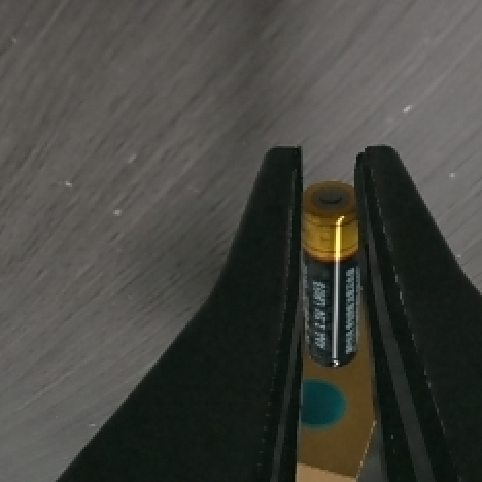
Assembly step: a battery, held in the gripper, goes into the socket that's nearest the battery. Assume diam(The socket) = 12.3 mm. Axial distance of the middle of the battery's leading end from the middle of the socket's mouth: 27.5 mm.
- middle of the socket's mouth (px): (315, 403)
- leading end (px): (332, 350)
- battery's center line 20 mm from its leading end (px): (331, 289)
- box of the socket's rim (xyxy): [288, 382, 341, 425]
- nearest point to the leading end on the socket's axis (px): (336, 350)
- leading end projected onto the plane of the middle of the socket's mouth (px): (311, 403)
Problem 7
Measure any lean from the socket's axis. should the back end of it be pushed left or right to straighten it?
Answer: right
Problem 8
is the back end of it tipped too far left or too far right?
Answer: left
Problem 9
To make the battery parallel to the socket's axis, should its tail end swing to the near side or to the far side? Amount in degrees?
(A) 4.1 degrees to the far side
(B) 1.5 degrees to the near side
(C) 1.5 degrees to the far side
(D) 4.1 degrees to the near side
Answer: D
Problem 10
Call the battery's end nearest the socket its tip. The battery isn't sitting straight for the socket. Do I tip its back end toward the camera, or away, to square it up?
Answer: Toward
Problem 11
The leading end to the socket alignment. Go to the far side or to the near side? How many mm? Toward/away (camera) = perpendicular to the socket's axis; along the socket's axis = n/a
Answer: 0.4 mm to the far side
